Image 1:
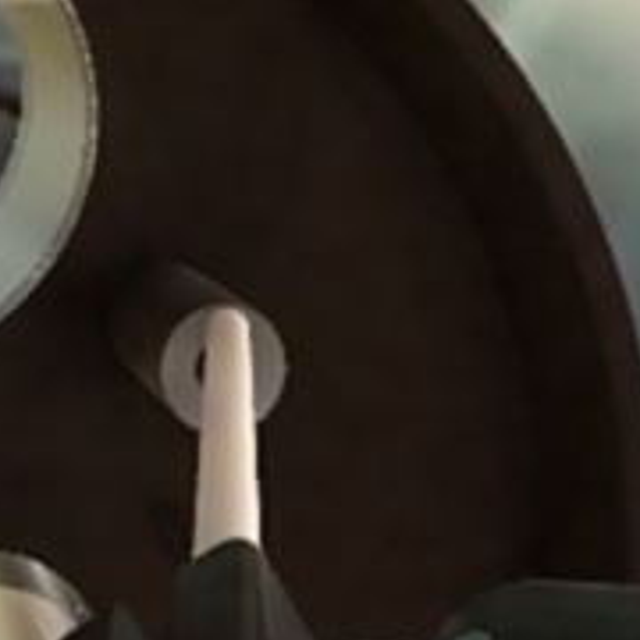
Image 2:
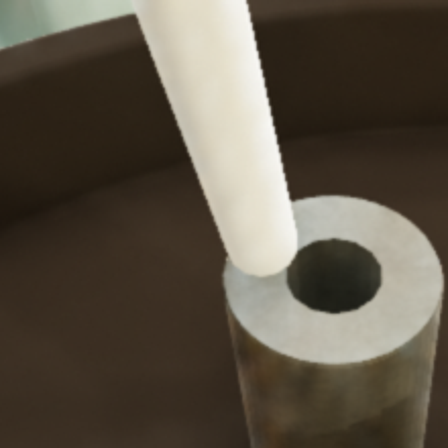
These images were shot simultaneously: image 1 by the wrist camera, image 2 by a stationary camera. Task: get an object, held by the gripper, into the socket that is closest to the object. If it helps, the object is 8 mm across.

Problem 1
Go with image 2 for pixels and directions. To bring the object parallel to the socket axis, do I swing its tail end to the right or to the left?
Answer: Right
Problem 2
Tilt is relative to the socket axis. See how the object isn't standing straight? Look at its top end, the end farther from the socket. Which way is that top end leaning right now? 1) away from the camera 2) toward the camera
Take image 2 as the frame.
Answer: 2
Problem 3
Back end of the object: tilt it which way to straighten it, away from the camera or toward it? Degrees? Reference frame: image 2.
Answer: Away from the camera, 15°
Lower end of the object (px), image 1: x=228, y=329
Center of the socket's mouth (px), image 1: x=223, y=369
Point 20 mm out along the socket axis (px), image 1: x=252, y=393
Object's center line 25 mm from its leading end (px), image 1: x=227, y=358
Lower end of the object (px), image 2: x=262, y=243
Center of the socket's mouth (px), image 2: x=334, y=275
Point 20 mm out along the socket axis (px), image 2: x=331, y=139
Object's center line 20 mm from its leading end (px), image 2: x=232, y=143
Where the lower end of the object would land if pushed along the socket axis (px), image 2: x=264, y=263
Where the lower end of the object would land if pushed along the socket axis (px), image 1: x=223, y=326
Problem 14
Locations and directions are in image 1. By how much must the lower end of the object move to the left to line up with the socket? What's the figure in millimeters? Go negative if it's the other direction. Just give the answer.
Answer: 0.1
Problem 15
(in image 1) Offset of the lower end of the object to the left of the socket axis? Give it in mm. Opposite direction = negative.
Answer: -0.1
